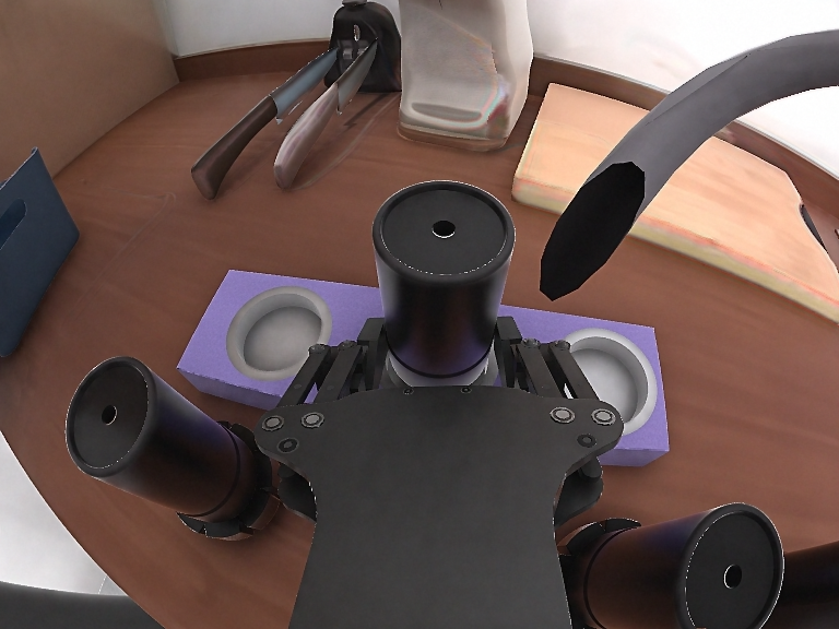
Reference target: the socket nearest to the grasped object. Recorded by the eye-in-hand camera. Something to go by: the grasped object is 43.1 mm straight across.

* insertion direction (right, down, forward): [0.02, 0.58, 0.81]
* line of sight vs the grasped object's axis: 27 degrees
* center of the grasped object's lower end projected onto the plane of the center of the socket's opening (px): (438, 356)
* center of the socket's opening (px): (436, 356)
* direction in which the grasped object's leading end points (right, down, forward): [0.02, 0.52, 0.85]
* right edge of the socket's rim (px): (488, 357)

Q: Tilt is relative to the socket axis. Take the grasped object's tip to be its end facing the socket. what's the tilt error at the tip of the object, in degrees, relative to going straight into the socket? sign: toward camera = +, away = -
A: -4°
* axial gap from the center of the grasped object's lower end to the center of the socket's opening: 7.1 mm
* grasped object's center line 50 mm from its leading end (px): (441, 278)
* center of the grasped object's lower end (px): (438, 348)
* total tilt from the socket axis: 4 degrees
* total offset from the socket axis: 0.7 mm
